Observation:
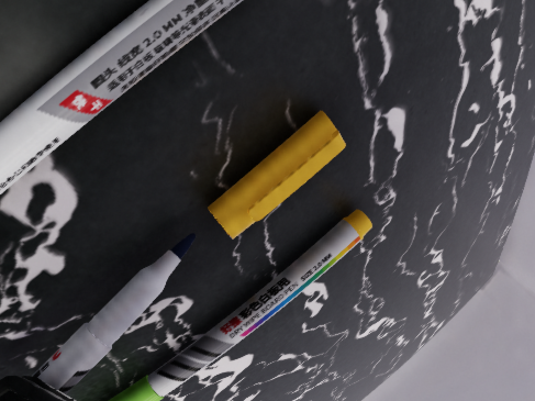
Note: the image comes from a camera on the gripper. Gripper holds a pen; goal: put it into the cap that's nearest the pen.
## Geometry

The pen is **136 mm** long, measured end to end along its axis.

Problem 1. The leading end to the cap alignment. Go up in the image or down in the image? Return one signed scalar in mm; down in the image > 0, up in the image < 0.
2
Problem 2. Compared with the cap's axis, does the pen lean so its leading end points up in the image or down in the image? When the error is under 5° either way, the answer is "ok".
Up
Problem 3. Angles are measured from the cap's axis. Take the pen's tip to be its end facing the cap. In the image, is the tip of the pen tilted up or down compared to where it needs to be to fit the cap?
up
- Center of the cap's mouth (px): (219, 223)
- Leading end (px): (194, 233)
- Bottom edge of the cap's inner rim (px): (230, 237)
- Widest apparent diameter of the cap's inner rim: 35 px
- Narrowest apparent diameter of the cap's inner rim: 1 px
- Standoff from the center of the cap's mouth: 7 mm
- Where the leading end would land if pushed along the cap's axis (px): (215, 217)
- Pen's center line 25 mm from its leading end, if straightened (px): (120, 291)
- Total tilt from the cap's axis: 11°
